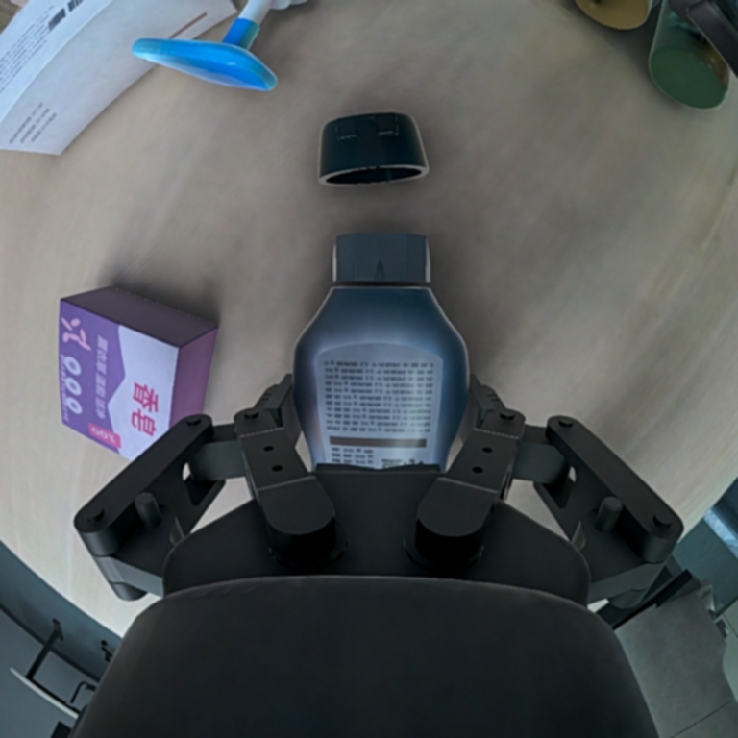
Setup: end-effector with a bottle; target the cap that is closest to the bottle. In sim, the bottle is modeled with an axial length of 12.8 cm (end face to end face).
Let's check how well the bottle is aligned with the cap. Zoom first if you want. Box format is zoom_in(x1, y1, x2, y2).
zoom_in(210, 50, 630, 470)
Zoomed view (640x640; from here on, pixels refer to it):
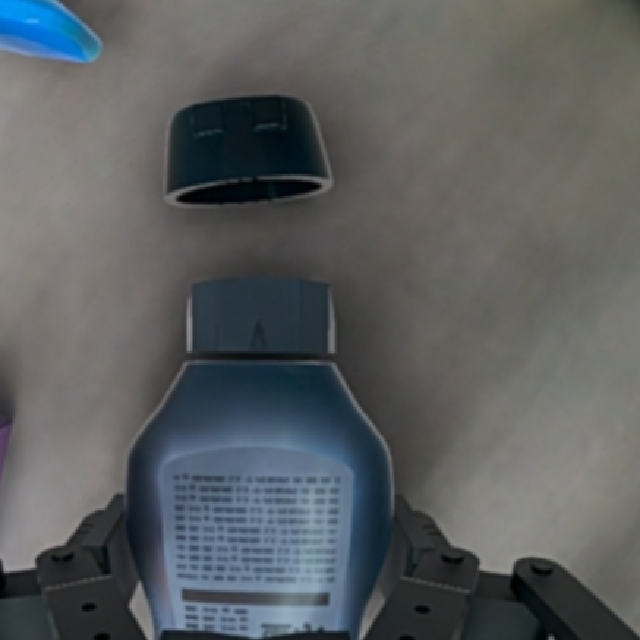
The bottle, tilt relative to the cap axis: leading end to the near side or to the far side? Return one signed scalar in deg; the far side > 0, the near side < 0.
8
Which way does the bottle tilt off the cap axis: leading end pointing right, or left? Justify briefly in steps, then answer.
Leading end at (260, 286)
50 mm back along its center line: (259, 491)
If it were straight, that would be at (277, 482)
The difference has a component of 18.9 px left
At about 3.94 px/mm, that's 18.9 / 3.94 = 4.8 mm
Its back end leans asin(4.8 / 50) = 6° that way, so its leading end points right
Answer: right
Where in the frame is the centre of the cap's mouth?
(248, 192)
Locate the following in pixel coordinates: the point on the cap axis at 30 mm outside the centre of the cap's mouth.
(260, 314)
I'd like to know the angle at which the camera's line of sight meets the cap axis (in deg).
81 degrees
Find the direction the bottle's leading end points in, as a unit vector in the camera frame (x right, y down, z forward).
[0.00, -0.97, -0.23]
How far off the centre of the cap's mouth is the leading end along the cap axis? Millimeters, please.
23.1 mm
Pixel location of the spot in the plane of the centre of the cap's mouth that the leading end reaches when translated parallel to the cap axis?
(251, 192)
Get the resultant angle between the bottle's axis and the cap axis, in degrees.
9 degrees
